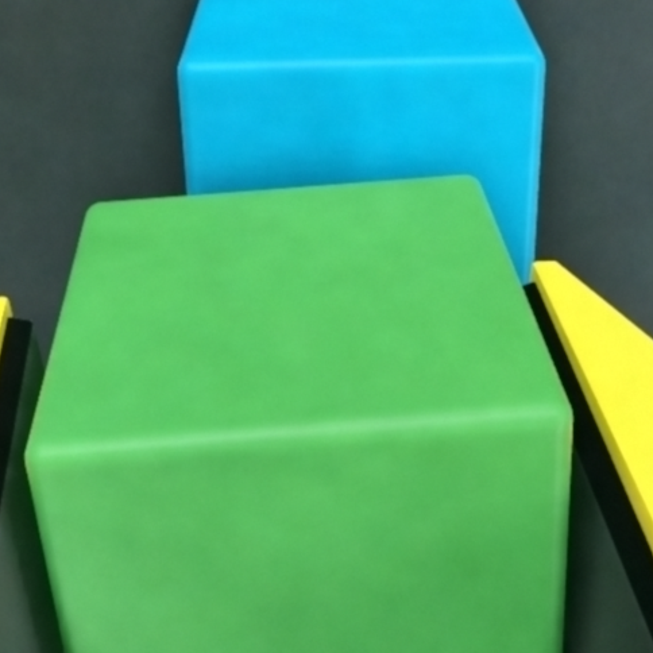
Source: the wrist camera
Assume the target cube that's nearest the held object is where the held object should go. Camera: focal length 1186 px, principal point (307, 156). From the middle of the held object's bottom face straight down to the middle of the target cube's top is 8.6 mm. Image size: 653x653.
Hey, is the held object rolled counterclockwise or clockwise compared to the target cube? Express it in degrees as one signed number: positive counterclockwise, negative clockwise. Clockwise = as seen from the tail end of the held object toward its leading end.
2

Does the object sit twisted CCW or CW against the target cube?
It sits twisted 2° CCW.

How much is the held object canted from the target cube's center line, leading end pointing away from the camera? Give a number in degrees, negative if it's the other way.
-1

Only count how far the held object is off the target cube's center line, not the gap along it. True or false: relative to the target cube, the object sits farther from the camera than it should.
True

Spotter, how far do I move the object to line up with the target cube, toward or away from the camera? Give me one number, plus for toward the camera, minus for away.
+6.8 mm

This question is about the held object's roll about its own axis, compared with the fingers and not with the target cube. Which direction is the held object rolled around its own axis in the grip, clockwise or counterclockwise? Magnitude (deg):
1° counterclockwise

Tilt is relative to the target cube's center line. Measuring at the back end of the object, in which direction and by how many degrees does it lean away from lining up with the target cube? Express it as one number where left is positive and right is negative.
-4°

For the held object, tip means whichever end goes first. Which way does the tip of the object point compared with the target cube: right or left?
Left

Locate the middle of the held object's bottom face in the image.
(295, 347)

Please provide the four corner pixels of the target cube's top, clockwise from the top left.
(173, 61), (549, 53), (530, 368), (198, 373)

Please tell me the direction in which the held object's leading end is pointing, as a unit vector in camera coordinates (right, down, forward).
[-0.05, -0.43, 0.90]

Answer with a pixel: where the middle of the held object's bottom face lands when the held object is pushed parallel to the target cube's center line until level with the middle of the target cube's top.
(297, 292)

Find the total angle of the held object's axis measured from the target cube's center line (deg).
4
